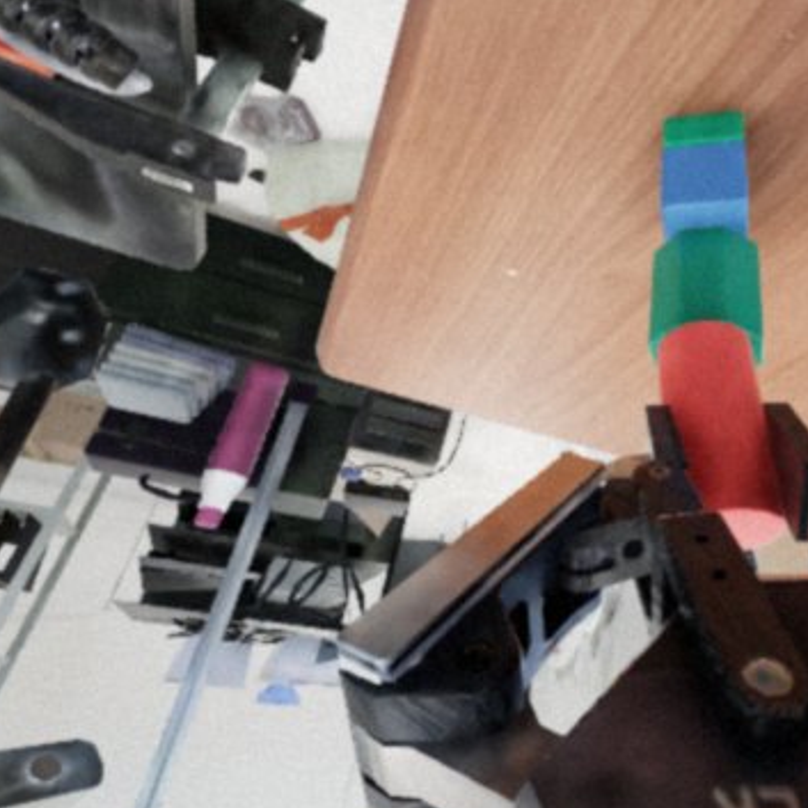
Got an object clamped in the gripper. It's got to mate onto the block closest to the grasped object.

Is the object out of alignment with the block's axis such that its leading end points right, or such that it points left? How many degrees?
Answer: 5 degrees left
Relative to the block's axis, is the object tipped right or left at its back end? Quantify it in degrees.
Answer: 5 degrees right
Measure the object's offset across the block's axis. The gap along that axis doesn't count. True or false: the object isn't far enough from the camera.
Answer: True
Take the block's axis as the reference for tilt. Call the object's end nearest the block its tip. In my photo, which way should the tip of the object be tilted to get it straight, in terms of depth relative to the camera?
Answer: Toward the camera
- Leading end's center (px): [703, 350]
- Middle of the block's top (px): [706, 354]
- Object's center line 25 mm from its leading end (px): [712, 416]
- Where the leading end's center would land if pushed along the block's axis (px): [703, 341]
